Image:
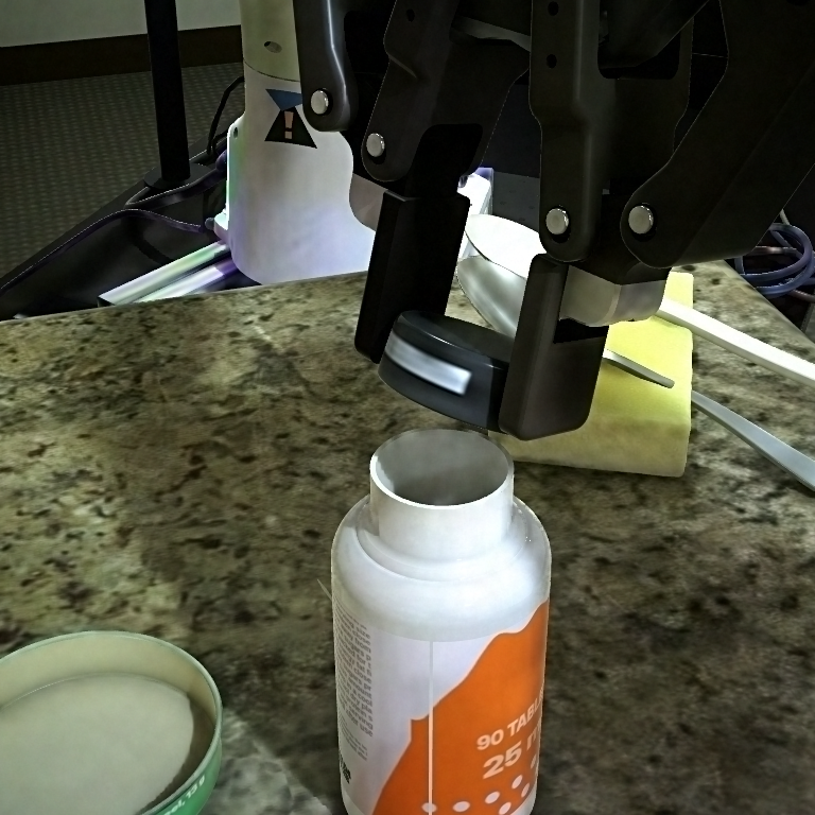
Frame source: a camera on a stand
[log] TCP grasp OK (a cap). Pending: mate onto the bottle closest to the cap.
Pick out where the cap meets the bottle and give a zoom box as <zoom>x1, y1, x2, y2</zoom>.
<zoom>250, 230, 620, 600</zoom>
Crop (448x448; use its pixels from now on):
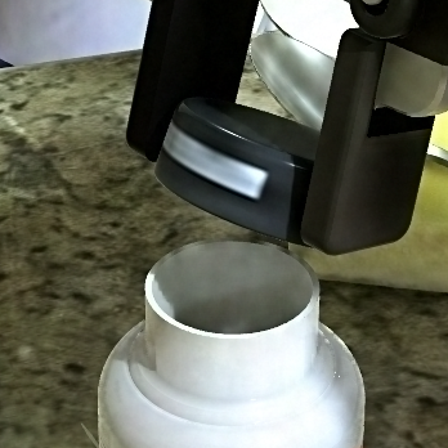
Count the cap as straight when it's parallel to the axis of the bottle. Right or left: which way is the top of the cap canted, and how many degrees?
Right, 18 degrees
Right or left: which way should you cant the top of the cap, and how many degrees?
Left, 18 degrees
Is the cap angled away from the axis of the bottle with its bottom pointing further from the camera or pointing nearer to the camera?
nearer
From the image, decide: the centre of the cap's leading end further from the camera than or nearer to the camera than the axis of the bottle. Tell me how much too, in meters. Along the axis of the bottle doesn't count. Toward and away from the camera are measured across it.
further, 0.0046 m
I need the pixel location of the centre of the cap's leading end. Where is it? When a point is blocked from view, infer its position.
(259, 208)
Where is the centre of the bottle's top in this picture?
(232, 285)
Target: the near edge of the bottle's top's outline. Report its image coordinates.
(230, 339)
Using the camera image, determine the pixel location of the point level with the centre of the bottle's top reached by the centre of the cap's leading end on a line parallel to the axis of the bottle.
(258, 271)
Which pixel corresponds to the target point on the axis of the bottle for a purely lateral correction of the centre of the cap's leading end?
(232, 222)
